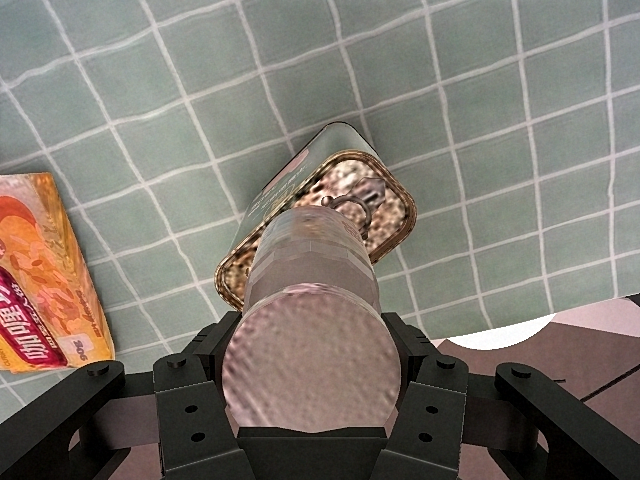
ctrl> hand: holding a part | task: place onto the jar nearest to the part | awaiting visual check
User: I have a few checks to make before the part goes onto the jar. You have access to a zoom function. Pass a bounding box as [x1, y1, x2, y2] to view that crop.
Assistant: [130, 140, 470, 480]
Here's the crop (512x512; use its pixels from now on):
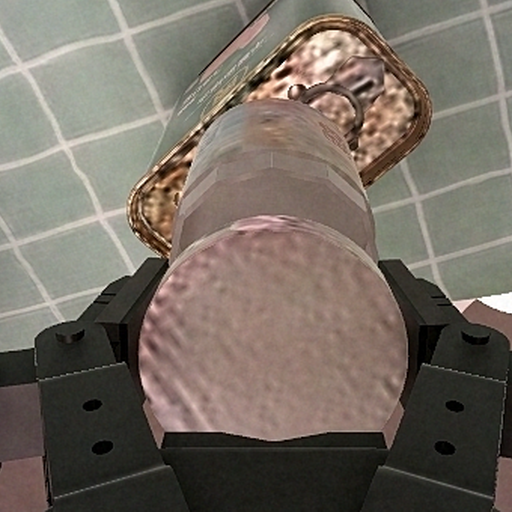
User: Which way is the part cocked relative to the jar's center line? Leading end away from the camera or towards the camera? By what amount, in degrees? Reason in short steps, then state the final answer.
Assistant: Leading end at (273,335)
10 mm back along its center line: (273,358)
If it were straight, that would be at (274,370)
The difference has a component of 10.2 px towards the camera
At about 3.72 px/mm, that's 10.2 / 3.72 = 2.7 mm
Its back end leans asin(2.7 / 10) = 16° that way, so its leading end points away from the camera
=> away, 16 deg
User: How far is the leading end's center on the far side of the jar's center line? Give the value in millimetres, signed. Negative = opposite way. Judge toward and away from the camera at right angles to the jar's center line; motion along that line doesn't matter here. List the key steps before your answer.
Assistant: Leading end at (273,335), jar at (274,261)
Gap along the axis ≈ 14.1 mm
Pushed straight on, it lands at (273,294)
Its miss has a component of 33.3 px away from the camera
Scale that way ≈ 3.45 px/mm
Offset = 33.3 / 3.45 = 9.7 mm
=> 9.7
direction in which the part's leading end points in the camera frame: [-0.02, -0.16, 0.99]
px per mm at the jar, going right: 4.3
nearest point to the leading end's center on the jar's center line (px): (274,300)
